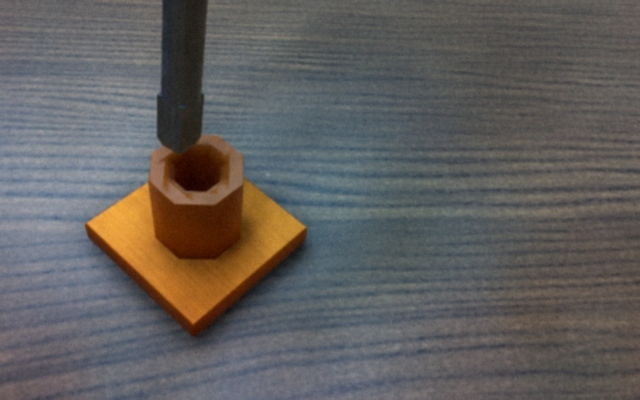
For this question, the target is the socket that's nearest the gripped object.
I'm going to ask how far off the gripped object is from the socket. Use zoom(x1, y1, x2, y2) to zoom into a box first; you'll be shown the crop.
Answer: zoom(80, 40, 300, 260)
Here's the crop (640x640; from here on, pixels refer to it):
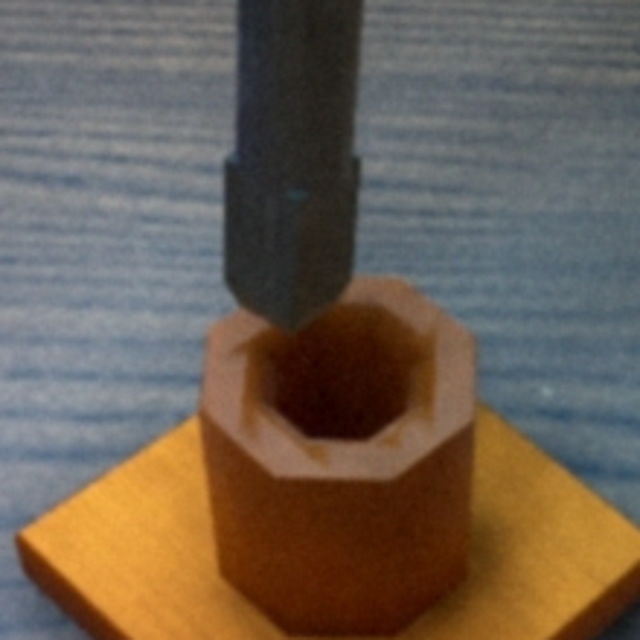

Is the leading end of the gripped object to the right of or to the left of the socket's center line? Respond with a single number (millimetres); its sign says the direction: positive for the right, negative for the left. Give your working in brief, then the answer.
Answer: Lower end at (287, 305), socket at (341, 371)
Gap along the axis ≈ 15.8 mm
Pushed straight in, it lands at (294, 418)
Its miss has a component of 48.5 px to the left
Scale that way ≈ 10.69 px/mm
Offset = 48.5 / 10.69 = 4.5 mm
Final answer: -4.5

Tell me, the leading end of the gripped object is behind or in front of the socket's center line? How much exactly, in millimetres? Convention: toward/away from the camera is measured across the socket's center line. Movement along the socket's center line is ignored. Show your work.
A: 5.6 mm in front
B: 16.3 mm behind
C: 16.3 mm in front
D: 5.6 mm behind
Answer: Lower end at (287, 305), socket at (341, 371)
Gap along the axis ≈ 15.8 mm
Pushed straight in, it lands at (294, 418)
Its miss has a component of 44.8 px toward the viewer
Scale that way ≈ 8.07 px/mm
Offset = 44.8 / 8.07 = 5.6 mm
Final answer: A

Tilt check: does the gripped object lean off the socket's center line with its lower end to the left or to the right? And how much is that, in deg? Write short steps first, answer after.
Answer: Lower end at (287, 305)
20 mm back along its center line: (295, 116)
If it were straight, that would be at (275, 133)
The difference has a component of 19.9 px to the right
At about 12.93 px/mm, that's 19.9 / 12.93 = 1.5 mm
Its back end leans asin(1.5 / 20) = 4° that way, so its lower end points to the left
Final answer: 4 deg left

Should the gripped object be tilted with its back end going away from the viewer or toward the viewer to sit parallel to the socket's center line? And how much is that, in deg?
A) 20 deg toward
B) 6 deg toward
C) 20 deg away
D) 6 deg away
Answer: B

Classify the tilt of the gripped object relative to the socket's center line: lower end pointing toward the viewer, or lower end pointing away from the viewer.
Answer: toward
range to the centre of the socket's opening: 17.7 cm
